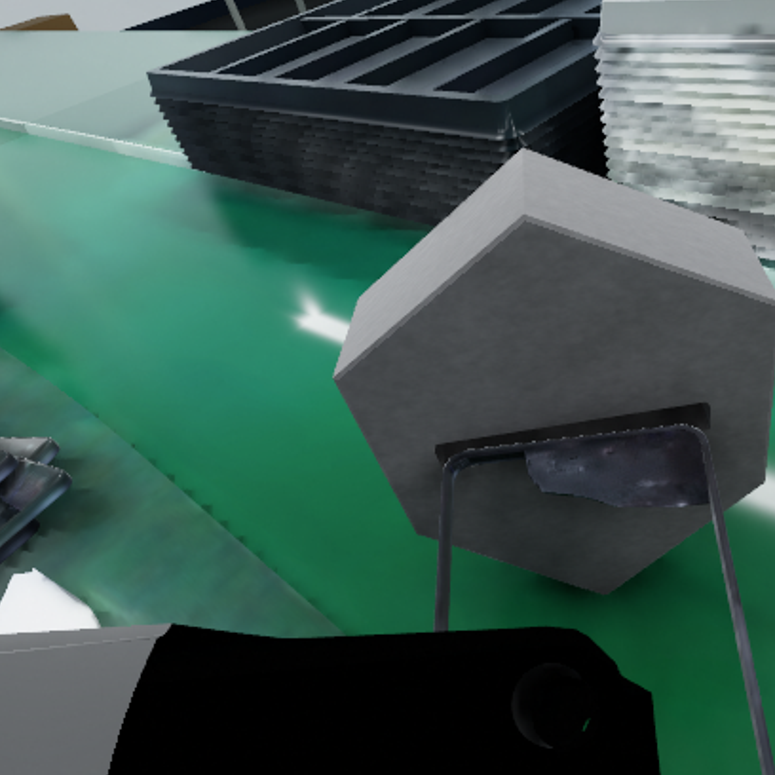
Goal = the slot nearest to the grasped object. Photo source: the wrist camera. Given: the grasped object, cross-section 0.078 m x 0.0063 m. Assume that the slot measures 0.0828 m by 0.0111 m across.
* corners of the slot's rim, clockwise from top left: (431, 445), (710, 401), (710, 429), (442, 470)
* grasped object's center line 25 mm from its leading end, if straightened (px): (578, 504)
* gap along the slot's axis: 1.6 mm
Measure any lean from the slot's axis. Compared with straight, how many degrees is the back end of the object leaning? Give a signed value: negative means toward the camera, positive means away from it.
+13°
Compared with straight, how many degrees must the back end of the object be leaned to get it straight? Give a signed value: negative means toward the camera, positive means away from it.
-13°
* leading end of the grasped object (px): (572, 441)
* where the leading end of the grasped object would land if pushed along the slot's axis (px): (572, 437)
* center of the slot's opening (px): (571, 437)
